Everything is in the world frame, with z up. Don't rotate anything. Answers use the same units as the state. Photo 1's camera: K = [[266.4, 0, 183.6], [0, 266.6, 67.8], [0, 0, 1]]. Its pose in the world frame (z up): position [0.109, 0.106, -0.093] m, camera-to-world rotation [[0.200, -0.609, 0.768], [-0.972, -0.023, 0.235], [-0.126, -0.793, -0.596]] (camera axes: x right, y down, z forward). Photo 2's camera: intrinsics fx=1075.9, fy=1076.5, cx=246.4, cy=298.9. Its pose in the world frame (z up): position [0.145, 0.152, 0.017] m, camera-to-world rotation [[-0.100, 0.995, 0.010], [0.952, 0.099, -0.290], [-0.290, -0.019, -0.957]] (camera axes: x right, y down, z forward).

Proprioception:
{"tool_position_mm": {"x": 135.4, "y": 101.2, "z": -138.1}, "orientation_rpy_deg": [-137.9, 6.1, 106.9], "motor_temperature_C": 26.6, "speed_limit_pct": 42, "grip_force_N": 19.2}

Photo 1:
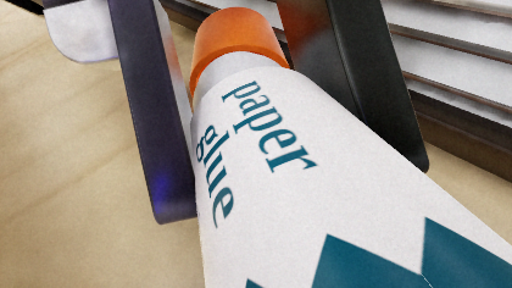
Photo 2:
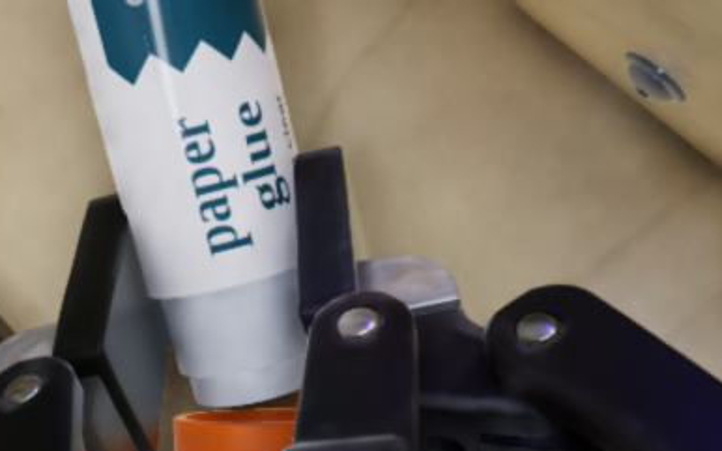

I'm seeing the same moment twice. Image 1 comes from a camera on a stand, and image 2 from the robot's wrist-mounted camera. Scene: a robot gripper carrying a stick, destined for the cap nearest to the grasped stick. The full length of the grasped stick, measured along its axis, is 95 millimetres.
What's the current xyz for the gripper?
{"x": 135.4, "y": 101.2, "z": -138.1}
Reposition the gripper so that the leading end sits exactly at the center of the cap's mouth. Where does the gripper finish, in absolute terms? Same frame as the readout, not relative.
{"x": 140.8, "y": 100.9, "z": -141.6}
